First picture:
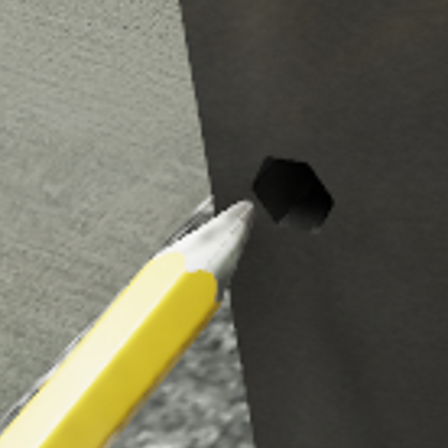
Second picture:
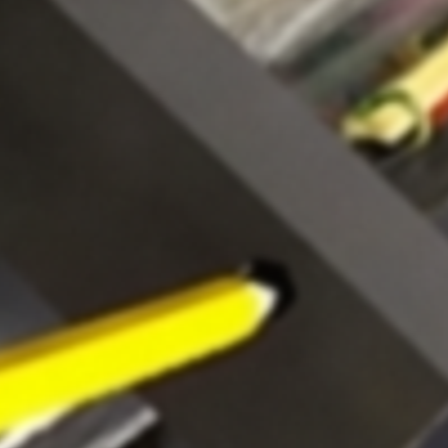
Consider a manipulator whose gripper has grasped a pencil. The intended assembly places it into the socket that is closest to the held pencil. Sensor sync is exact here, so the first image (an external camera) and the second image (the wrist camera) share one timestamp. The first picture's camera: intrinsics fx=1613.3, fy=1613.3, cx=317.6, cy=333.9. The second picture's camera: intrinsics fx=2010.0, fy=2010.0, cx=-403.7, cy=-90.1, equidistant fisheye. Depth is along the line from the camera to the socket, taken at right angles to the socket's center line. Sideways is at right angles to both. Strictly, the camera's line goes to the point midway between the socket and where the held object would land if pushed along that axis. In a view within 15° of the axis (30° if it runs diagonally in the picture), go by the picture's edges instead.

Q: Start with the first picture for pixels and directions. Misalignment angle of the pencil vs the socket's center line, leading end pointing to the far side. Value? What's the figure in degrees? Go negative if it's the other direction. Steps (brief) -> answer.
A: Leading end at (250, 206)
20 mm back along its center line: (123, 360)
If it were straight, that would be at (134, 338)
The difference has a component of 26.5 px to the far side
At about 7.5 px/mm, that's 26.5 / 7.5 = 3.5 mm
Its tail end leans asin(3.5 / 20) = 10° that way, so its leading end points to the near side
Final answer: -10

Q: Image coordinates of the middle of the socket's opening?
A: (292, 195)

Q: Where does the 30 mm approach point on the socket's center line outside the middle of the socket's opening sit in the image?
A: (119, 398)

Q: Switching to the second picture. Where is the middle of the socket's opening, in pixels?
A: (266, 288)

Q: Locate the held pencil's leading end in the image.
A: (270, 294)

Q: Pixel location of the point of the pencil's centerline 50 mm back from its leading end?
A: (73, 365)

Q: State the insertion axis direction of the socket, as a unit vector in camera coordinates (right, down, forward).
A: [0.64, -0.16, 0.75]

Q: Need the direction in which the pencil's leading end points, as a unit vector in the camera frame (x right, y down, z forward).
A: [0.69, 0.01, 0.73]

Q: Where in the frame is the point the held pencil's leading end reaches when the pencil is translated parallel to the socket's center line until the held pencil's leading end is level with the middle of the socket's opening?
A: (282, 284)

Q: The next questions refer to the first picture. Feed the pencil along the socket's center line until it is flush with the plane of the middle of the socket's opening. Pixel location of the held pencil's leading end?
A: (271, 181)

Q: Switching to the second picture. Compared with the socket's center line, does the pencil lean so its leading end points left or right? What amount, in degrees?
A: right, 4°
